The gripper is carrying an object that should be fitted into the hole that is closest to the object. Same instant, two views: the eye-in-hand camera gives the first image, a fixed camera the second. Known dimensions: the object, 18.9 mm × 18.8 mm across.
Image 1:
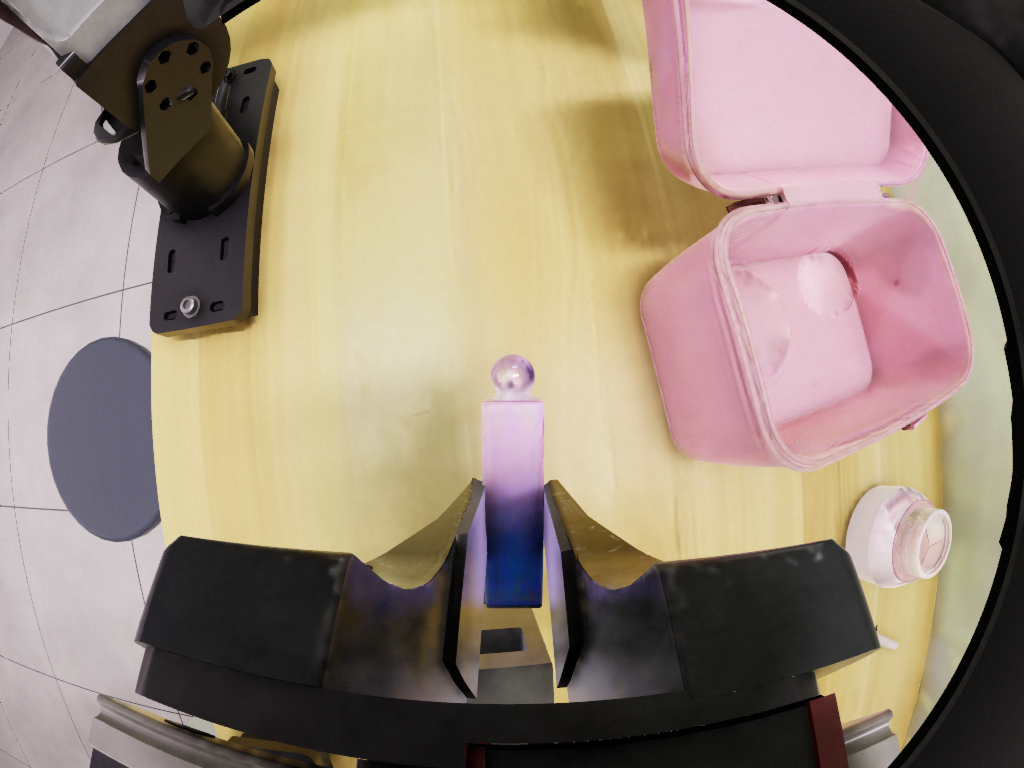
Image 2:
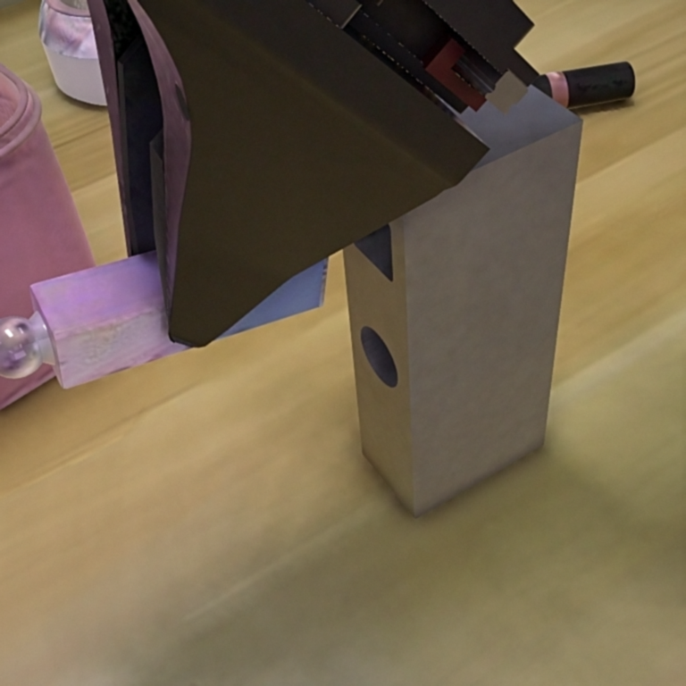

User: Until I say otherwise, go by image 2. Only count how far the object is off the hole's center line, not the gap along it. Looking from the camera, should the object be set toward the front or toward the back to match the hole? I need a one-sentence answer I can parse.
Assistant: It should be set toward the front.
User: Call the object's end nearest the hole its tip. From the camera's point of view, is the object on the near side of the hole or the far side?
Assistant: The far side.
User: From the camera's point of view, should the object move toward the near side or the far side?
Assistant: Toward the near side.
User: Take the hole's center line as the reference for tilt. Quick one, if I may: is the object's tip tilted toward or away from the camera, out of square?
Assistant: Away
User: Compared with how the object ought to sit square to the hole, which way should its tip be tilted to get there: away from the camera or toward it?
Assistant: Toward it
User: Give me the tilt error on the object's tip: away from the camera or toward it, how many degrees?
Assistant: Away from the camera, 4°
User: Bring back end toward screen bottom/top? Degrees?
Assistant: Toward screen bottom, 7°
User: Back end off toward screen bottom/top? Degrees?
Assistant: Toward screen top, 7°
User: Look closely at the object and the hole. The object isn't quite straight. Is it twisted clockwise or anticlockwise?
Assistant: clockwise
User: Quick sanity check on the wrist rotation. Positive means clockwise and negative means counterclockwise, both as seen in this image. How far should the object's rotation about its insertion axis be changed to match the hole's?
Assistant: -5°
